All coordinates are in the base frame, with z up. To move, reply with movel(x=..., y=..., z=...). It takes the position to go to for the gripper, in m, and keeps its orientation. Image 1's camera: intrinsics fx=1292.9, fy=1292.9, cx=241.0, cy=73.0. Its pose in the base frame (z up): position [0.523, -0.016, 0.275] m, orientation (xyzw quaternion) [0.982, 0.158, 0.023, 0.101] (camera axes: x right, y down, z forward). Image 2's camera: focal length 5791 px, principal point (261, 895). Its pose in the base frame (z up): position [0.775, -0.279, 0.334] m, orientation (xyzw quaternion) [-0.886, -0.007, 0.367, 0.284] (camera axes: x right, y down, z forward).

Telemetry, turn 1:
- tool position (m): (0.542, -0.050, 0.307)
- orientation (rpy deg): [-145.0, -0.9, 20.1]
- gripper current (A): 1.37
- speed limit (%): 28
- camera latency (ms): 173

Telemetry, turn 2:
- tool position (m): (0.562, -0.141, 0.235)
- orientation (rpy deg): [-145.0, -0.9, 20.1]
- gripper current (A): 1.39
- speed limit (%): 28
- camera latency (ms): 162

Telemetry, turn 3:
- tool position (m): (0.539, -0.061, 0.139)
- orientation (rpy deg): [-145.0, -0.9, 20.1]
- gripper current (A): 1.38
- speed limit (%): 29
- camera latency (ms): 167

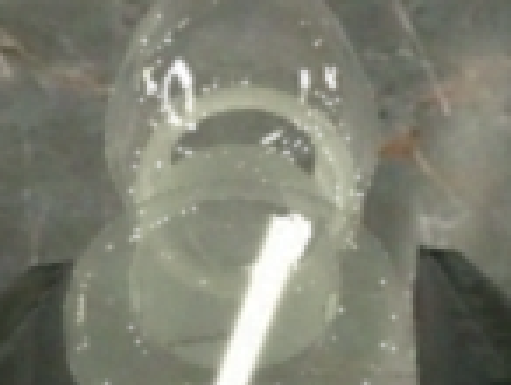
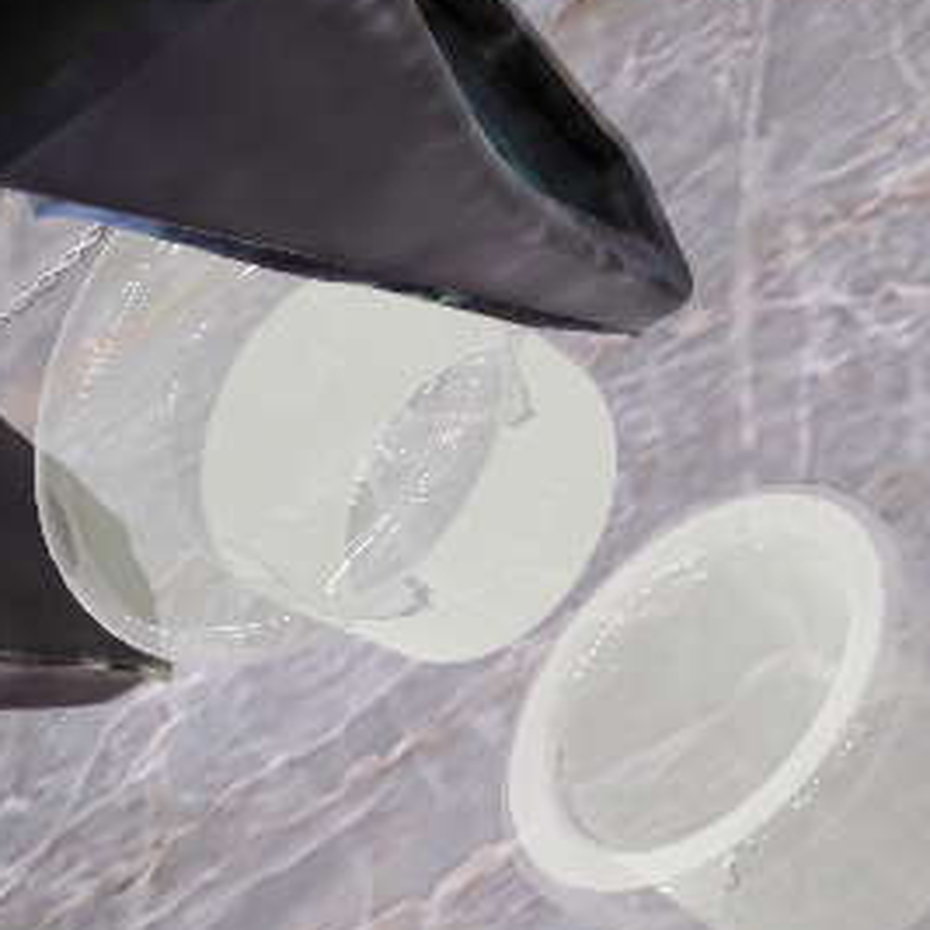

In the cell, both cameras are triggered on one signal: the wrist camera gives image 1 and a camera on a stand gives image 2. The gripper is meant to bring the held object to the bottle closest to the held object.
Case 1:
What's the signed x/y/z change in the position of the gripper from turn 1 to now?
(-0.003, -0.011, -0.168)
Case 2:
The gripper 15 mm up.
movel(x=0.539, y=-0.061, z=0.154)
